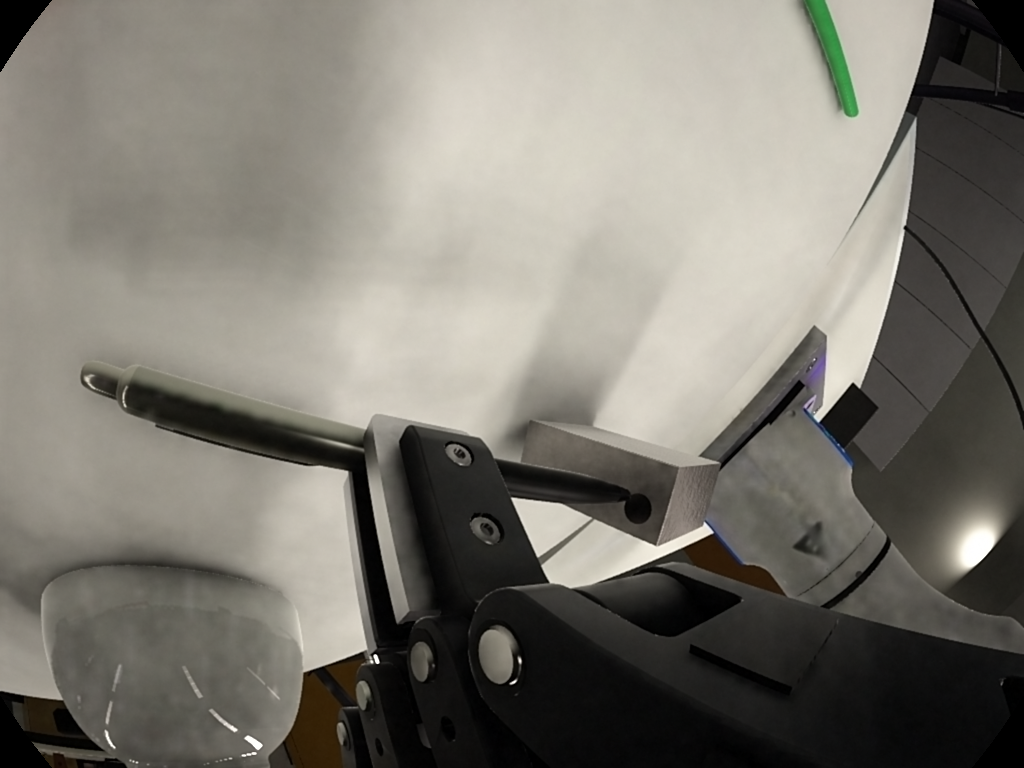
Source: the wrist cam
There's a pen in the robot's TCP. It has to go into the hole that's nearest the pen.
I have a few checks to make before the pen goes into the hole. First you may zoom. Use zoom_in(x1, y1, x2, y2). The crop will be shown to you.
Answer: zoom_in(540, 410, 680, 550)
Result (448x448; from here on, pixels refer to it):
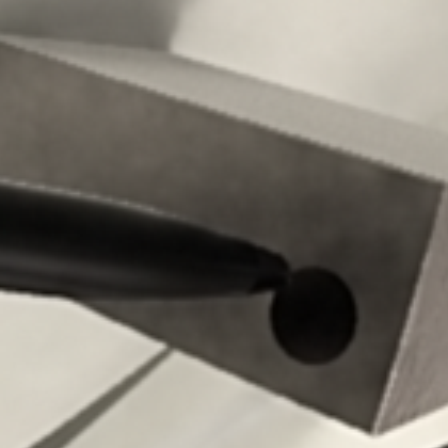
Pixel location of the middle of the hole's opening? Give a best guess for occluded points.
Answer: (312, 316)
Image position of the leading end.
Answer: (277, 273)
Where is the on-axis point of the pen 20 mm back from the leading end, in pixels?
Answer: (129, 254)
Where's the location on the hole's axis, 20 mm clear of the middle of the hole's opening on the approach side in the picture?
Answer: (195, 341)
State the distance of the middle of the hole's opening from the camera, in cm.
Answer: 12.8 cm
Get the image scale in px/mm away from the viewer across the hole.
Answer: 9.2
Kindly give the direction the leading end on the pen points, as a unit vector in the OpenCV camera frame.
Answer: [0.80, 0.26, 0.54]
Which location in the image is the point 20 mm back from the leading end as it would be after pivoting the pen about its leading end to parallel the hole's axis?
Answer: (154, 291)
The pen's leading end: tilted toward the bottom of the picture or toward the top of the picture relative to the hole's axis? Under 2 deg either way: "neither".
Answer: down
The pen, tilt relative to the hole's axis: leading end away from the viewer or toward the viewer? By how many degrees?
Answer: 6 deg toward
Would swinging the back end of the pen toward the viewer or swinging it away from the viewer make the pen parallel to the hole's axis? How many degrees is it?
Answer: 6 deg toward
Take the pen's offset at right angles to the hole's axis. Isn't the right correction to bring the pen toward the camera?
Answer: Yes
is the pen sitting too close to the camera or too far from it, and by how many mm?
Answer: too far from the camera, 1.6 mm
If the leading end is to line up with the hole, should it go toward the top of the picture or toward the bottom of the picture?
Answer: down
